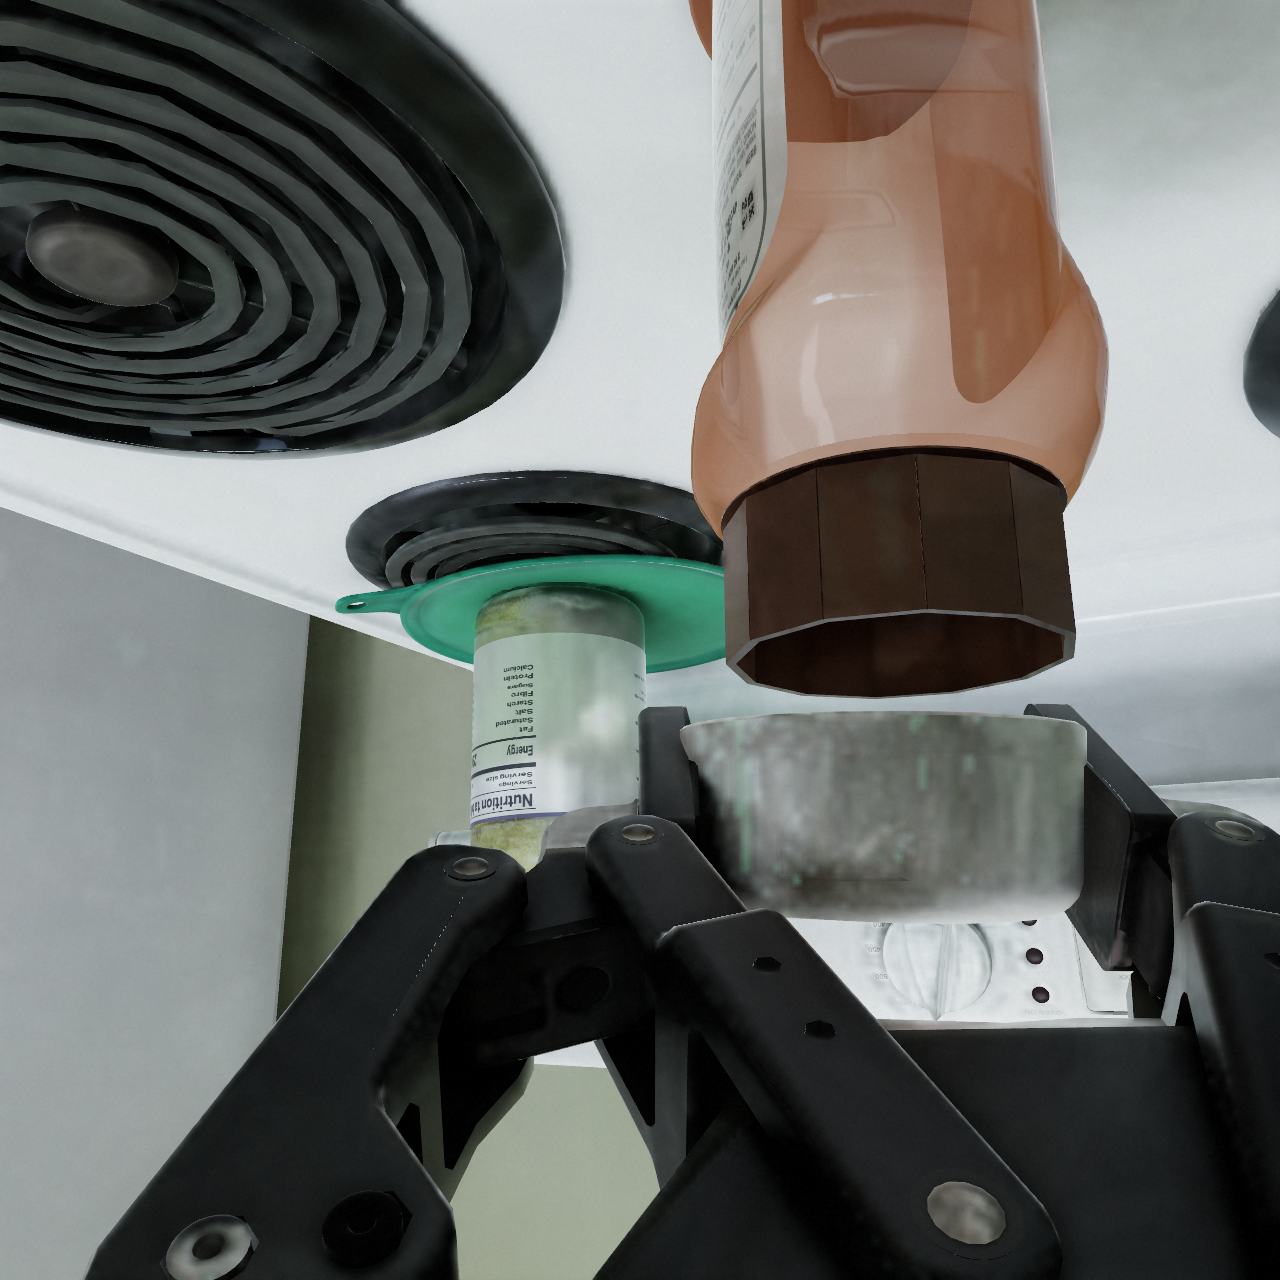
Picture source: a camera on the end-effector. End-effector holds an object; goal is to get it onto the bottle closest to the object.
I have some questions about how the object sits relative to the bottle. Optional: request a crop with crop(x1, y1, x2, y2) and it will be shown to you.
crop(590, 400, 1250, 1060)
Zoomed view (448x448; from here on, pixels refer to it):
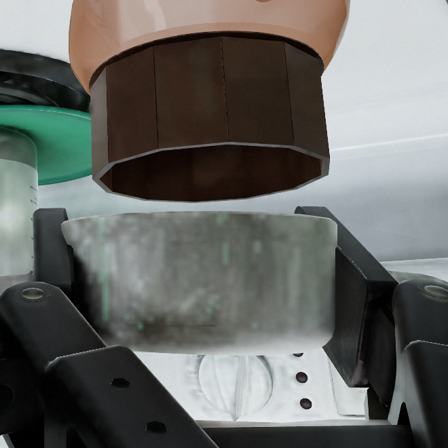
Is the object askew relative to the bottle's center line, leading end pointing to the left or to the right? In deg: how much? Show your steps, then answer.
Leading end at (193, 223)
20 mm back along its center line: (195, 324)
If it were straight, that would be at (198, 324)
The difference has a component of 3.1 px to the left
At about 5.16 px/mm, that's 3.1 / 5.16 = 0.6 mm
Its tail end leans asin(0.6 / 20) = 2° that way, so its leading end points to the right
Final answer: Right, 2°
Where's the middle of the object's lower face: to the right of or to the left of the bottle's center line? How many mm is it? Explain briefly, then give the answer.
Leading end at (193, 223), bottle at (209, 177)
Gap along the axis ≈ 9.5 mm
Pushed straight on, it lands at (191, 178)
Its miss has a component of 17.9 px to the left
Scale that way ≈ 4.95 px/mm
Offset = 17.9 / 4.95 = 3.6 mm
Final answer: Left, 3.6 mm
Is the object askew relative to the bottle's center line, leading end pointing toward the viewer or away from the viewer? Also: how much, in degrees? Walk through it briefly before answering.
If it were straight, the object would be seen about 79° from end-on
It's seen about 85° from end-on
Its tail end leans 85 - 79 = 6° away from the viewer, so its leading end points toward the viewer
Final answer: Toward, 6°
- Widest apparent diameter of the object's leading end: 275 px
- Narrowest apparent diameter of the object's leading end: 23 px
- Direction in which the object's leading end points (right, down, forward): [0.01, -0.99, 0.16]
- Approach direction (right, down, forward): [0.01, -0.96, 0.28]
